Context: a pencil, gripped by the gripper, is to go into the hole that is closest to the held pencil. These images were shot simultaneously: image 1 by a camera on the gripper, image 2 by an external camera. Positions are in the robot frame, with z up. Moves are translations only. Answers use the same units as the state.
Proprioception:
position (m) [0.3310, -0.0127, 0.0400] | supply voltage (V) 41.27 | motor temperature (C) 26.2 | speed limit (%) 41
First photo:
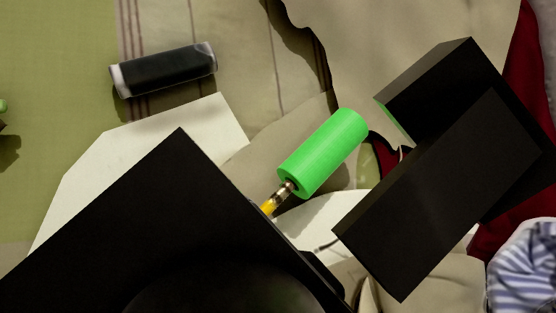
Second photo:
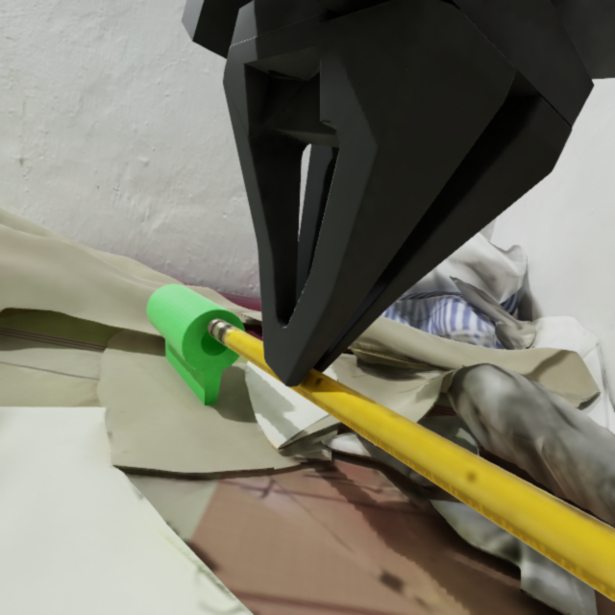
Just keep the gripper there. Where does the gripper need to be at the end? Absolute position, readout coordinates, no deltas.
[0.3310, -0.0127, 0.0400]
